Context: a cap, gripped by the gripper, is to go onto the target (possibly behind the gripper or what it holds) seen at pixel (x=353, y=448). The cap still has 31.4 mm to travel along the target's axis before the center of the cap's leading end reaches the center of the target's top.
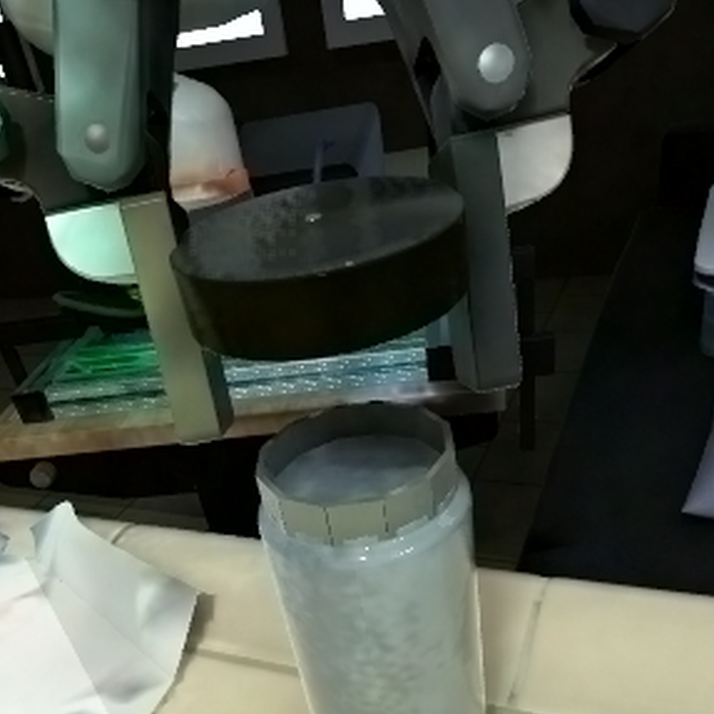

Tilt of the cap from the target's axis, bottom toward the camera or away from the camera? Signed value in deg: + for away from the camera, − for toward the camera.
+1
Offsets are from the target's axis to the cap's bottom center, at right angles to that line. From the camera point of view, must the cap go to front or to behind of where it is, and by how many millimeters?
To behind, 7.1 mm
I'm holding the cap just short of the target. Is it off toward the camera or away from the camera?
It's off toward the camera.
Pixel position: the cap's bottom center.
[328, 299]
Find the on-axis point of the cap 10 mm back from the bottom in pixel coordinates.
[316, 234]
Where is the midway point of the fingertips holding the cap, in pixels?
[349, 418]
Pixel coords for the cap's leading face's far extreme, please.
[320, 255]
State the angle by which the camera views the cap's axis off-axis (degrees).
70 deg
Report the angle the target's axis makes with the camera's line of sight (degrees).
60 deg
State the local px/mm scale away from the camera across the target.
2.6
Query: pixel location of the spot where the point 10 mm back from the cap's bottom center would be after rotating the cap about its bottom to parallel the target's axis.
[317, 233]
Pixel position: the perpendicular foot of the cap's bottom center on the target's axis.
[325, 284]
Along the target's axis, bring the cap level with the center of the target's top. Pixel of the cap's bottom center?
[357, 468]
